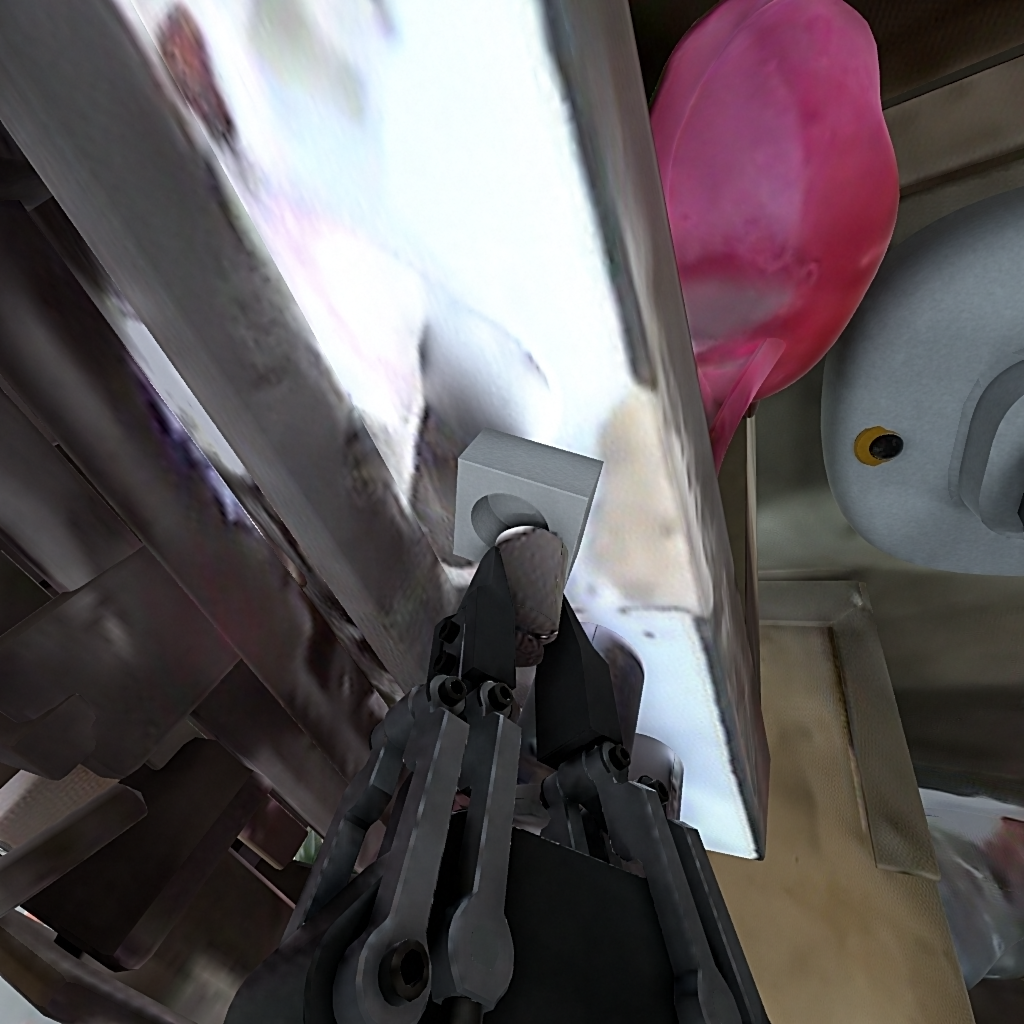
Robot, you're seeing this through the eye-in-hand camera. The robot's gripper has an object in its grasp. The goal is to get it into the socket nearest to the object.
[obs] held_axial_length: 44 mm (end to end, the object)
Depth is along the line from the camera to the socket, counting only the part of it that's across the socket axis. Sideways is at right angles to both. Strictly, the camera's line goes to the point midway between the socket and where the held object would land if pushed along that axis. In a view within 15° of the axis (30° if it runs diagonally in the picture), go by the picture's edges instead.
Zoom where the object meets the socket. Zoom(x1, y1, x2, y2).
zoom(420, 440, 680, 700)
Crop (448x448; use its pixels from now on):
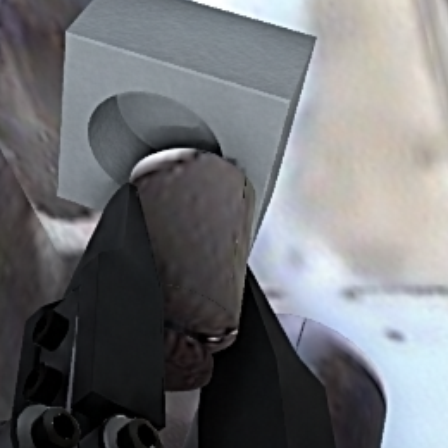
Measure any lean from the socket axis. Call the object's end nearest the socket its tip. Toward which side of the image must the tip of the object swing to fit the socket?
Right
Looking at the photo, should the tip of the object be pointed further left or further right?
It should be pointed further right.
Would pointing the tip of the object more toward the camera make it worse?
Yes
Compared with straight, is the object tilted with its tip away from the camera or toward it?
It's tilted with its tip toward the camera.
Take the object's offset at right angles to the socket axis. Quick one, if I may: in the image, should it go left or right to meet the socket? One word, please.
left
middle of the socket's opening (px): (154, 149)
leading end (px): (194, 181)
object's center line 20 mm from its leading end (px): (177, 260)
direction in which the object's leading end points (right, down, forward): [0.19, -0.72, 0.66]
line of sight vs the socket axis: 43°
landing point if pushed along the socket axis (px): (201, 168)
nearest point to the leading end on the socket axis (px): (146, 163)
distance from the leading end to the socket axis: 10.9 mm
